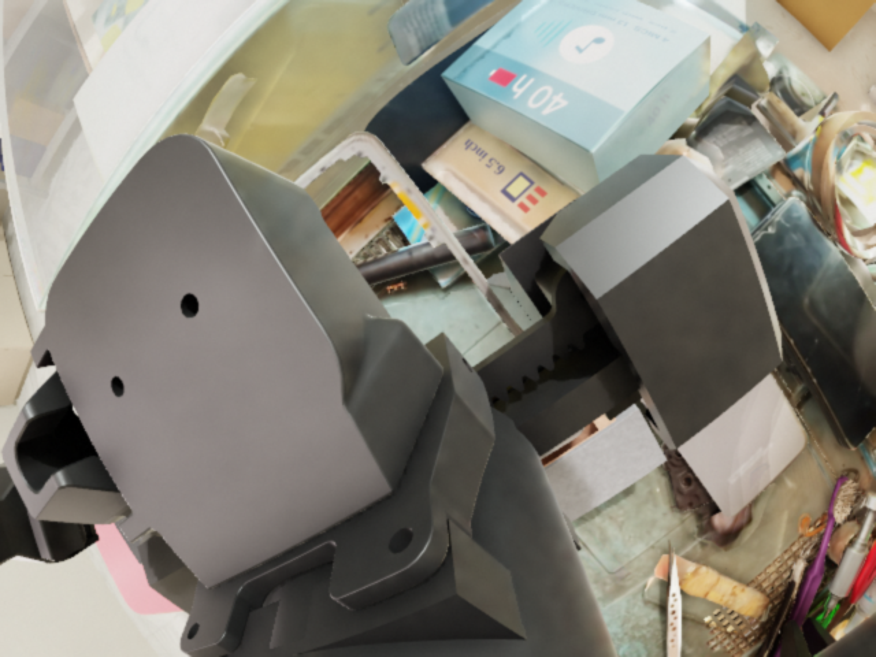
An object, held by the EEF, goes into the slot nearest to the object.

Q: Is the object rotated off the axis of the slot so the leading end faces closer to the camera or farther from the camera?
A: Farther
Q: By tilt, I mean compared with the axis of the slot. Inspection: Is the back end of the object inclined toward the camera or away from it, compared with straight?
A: The back end is inclined 3° toward the camera.
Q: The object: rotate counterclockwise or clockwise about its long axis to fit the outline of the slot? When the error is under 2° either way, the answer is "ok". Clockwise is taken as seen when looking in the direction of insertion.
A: ok
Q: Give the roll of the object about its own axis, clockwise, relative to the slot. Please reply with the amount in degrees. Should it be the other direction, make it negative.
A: 1
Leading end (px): (522, 466)
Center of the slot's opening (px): (526, 468)
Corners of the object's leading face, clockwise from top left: (465, 494), (581, 425), (584, 432), (466, 502)
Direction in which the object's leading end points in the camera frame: [0.60, 0.73, 0.34]
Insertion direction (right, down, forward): [0.60, 0.75, 0.28]
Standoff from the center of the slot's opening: 2 mm
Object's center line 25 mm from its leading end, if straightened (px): (495, 433)
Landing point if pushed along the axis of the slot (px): (525, 469)
